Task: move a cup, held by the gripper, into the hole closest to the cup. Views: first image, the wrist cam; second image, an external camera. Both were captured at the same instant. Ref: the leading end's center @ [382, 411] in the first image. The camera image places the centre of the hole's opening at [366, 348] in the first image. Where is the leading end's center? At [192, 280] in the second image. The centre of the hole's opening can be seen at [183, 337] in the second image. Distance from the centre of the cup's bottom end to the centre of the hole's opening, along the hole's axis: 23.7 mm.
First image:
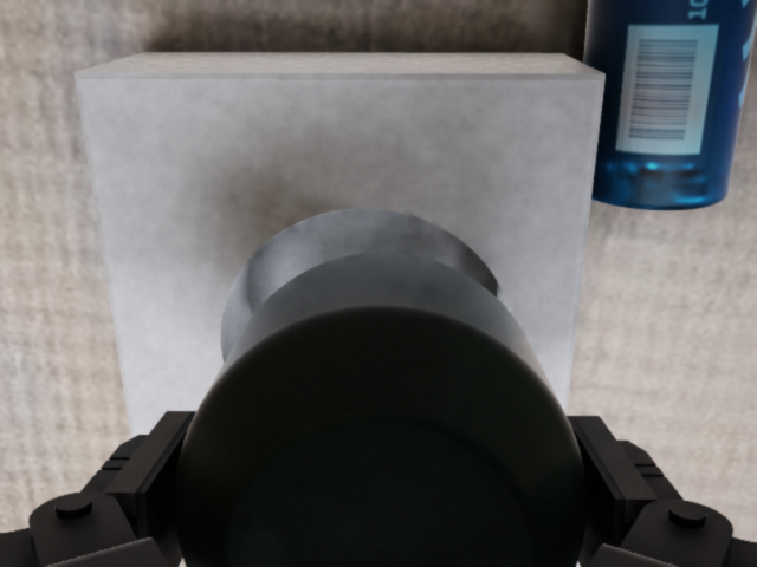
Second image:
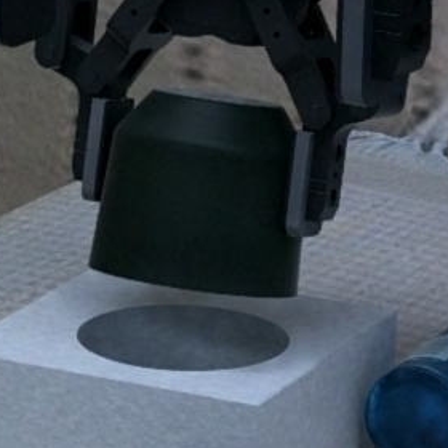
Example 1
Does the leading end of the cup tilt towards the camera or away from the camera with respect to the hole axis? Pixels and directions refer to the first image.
away
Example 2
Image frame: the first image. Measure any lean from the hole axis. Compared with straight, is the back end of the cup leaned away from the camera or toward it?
Toward the camera
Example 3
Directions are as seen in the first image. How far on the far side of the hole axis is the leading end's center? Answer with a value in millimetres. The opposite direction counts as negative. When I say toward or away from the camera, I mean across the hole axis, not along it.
4
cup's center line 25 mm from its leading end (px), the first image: [381, 453]
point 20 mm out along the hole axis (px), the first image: [362, 387]
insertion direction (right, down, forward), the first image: [0.03, -0.39, 0.92]
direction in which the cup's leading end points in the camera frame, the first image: [0.01, -0.17, 0.99]
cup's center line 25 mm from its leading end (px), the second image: [202, 211]
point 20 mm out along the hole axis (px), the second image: [184, 284]
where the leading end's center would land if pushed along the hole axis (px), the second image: [190, 342]
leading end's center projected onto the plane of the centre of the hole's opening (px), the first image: [384, 362]
